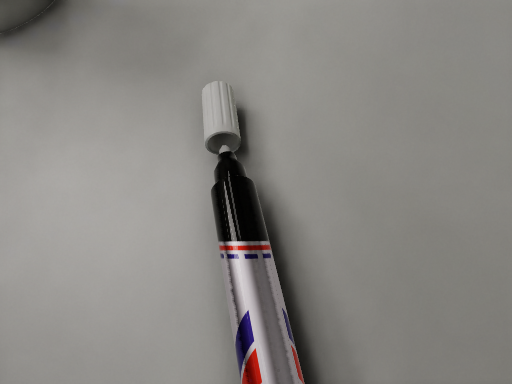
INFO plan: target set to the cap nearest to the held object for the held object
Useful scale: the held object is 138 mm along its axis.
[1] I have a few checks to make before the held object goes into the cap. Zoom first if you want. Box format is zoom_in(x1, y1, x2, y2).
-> zoom_in(140, 90, 270, 220)
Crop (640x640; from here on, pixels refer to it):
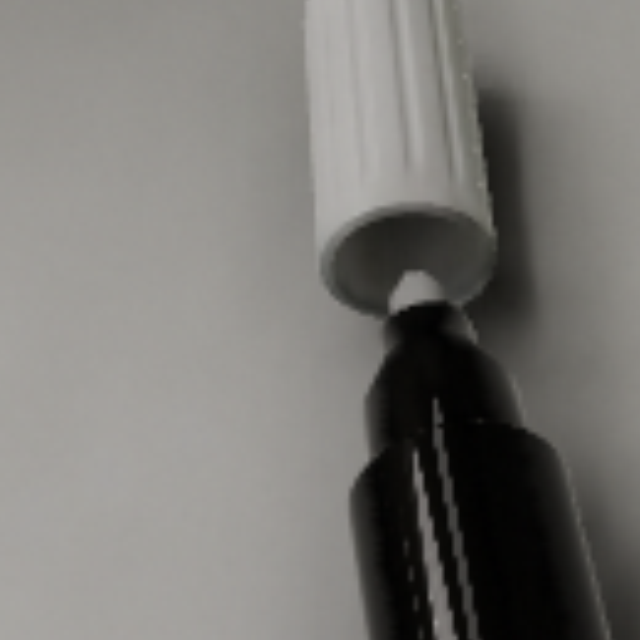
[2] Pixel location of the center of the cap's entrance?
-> (408, 265)
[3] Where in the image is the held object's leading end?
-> (414, 275)
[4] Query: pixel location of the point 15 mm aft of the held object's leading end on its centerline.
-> (445, 426)
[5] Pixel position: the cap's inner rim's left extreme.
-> (331, 273)
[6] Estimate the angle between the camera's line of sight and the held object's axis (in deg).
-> 45
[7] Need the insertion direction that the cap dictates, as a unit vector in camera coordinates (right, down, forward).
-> [-0.12, -0.82, 0.57]
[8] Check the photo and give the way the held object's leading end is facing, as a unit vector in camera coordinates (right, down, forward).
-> [-0.19, -0.76, 0.62]
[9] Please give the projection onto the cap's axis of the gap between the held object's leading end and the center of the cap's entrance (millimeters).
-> 3
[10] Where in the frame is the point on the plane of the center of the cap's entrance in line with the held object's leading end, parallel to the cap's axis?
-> (410, 241)
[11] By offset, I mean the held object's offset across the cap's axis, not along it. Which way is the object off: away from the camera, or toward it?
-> toward
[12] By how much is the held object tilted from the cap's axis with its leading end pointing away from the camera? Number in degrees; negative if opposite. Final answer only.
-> +4
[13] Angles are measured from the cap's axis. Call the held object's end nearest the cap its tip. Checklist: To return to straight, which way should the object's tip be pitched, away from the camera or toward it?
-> The tip should be pitched 4° toward the camera.
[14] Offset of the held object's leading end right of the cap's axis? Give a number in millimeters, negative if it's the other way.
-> 0
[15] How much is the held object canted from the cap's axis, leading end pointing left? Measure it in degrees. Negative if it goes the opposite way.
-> +4
